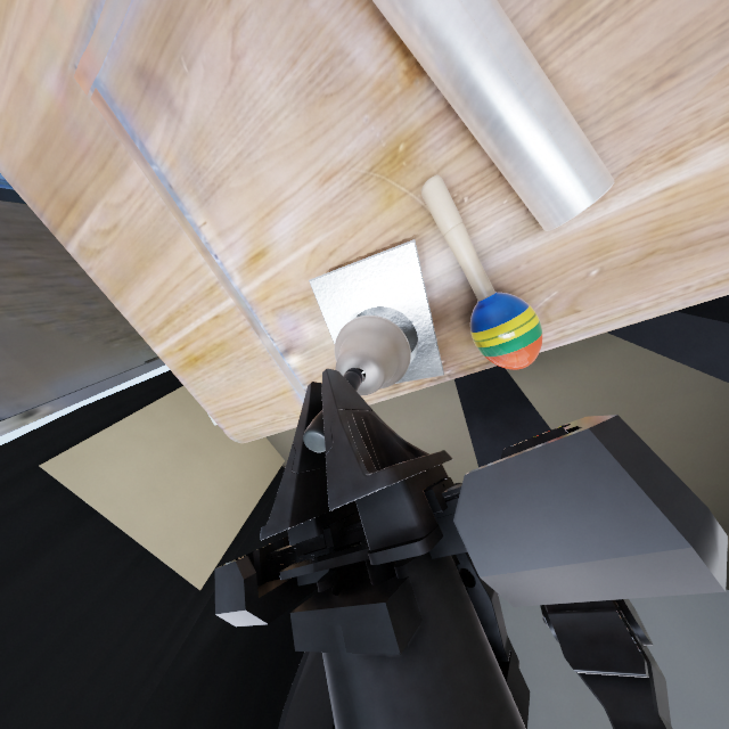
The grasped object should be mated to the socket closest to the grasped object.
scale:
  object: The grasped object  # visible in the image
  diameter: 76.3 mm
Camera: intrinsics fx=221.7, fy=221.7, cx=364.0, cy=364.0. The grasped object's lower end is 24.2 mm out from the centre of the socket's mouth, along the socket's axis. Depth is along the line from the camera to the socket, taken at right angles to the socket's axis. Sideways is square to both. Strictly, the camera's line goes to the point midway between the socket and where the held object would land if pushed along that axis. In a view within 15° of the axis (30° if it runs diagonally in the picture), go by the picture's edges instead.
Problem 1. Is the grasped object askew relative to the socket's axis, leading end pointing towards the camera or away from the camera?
away

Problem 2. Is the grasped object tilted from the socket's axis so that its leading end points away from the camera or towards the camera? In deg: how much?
away, 3°

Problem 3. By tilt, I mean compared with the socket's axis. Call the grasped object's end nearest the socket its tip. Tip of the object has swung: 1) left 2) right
2

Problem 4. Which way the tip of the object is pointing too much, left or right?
It points too much to the right.

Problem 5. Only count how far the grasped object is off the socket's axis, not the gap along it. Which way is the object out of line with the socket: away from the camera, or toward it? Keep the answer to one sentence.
It is out of line away from the camera.

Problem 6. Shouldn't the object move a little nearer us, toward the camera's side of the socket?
Yes

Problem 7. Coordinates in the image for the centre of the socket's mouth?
(381, 342)

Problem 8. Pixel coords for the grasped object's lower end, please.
(371, 354)

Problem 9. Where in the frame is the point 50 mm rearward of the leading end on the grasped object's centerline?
(357, 375)

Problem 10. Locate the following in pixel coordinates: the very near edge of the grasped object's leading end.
(387, 318)

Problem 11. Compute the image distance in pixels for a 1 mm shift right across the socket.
0.9

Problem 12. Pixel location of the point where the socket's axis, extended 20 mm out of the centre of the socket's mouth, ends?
(378, 349)

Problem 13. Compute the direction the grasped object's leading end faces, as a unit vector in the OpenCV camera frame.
[0.25, -0.37, 0.89]

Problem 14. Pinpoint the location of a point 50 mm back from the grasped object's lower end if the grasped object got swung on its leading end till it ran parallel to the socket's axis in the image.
(359, 378)

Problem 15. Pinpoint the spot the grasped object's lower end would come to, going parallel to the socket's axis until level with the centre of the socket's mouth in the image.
(375, 345)
